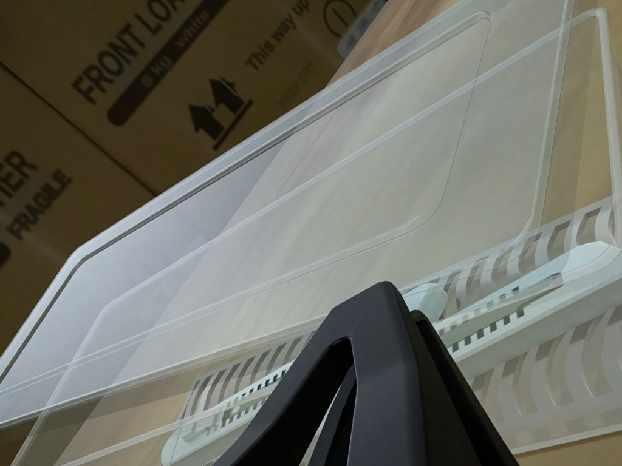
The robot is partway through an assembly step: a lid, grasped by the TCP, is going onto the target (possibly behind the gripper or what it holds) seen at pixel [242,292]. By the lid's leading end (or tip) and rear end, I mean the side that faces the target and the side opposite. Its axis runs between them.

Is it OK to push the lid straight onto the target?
No. Twist the lid 6° counterclockwise, as seen from its rear end. Move the lid 2 mm toward the top of the picture and 7 mm to the far side. Then push it straight on.

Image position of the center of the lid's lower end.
x=199, y=265

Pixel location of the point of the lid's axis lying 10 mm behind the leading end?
x=177, y=247

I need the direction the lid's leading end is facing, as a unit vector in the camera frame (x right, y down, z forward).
[0.68, 0.62, 0.39]

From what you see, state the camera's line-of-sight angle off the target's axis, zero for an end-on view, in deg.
69°

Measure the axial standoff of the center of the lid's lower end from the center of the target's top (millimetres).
21 mm

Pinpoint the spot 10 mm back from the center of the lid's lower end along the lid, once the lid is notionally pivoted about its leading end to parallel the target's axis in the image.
x=177, y=247

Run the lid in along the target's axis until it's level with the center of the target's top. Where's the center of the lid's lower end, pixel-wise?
x=243, y=302
